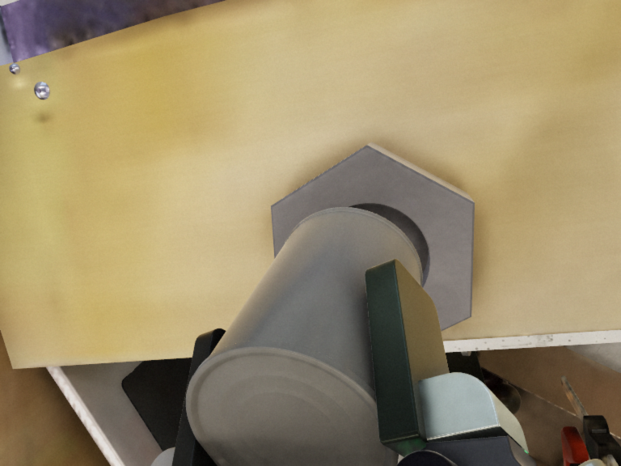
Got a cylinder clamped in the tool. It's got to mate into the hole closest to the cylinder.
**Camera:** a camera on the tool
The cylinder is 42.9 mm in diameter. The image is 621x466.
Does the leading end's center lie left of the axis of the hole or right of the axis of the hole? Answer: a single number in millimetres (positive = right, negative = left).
-5.2

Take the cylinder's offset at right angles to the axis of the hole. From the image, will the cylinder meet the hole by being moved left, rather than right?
No

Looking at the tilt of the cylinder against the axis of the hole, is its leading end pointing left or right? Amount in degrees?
1° right

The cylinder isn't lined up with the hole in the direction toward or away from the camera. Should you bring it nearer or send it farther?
Farther

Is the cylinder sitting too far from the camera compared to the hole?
No

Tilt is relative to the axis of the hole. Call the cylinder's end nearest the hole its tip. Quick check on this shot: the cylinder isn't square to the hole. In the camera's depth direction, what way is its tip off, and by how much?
Toward the camera, 14°
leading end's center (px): (349, 272)
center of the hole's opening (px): (369, 261)
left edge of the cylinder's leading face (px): (283, 250)
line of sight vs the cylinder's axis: 33°
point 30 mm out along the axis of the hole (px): (362, 287)
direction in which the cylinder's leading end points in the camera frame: [0.27, -0.44, 0.86]
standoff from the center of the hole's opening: 39.4 mm
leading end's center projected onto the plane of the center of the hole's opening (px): (361, 240)
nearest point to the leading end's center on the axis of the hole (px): (359, 298)
